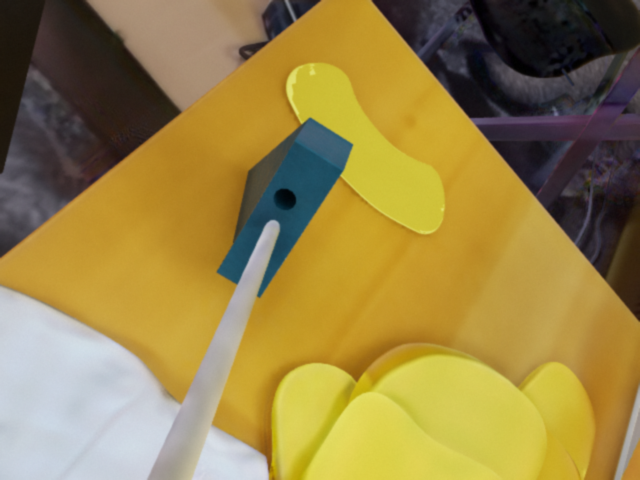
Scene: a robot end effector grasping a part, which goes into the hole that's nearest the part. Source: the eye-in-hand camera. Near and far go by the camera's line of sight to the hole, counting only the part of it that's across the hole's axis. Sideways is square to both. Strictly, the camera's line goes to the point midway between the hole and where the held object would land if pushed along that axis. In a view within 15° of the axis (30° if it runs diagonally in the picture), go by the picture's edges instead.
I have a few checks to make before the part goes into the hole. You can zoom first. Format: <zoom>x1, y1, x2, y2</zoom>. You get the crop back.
<zoom>200, 170, 320, 290</zoom>
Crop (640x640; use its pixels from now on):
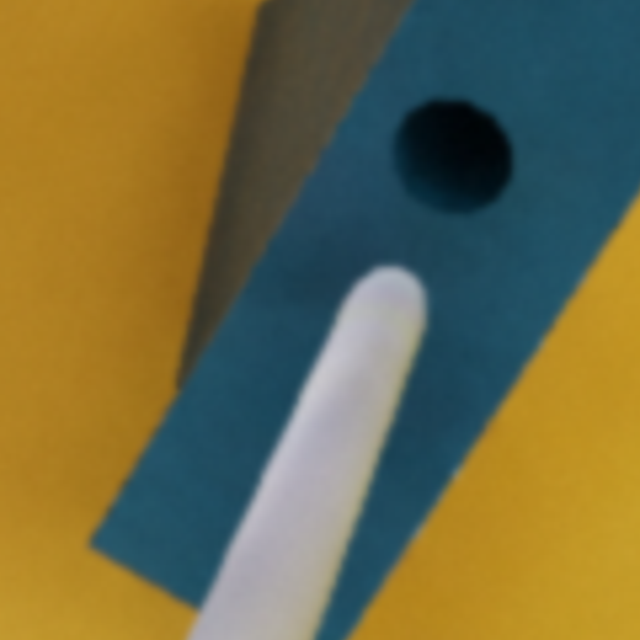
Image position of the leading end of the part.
(394, 290)
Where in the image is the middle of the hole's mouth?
(452, 156)
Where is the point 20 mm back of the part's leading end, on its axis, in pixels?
(333, 439)
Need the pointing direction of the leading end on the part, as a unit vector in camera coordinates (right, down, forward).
[0.10, -0.44, 0.89]
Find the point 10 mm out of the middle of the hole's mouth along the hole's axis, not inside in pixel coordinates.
(416, 221)
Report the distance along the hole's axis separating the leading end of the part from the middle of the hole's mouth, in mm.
1.9
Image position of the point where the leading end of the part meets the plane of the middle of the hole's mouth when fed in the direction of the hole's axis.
(401, 277)
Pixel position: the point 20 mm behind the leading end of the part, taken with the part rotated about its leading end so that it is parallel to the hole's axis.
(315, 436)
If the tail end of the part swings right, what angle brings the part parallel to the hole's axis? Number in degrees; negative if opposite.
-3
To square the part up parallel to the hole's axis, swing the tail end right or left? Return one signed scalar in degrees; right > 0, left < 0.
-3
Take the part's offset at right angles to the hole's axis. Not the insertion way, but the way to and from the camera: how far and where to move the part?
8.9 mm closer to the camera
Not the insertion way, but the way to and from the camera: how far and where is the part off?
8.9 mm too far from the camera
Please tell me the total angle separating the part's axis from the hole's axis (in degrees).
3
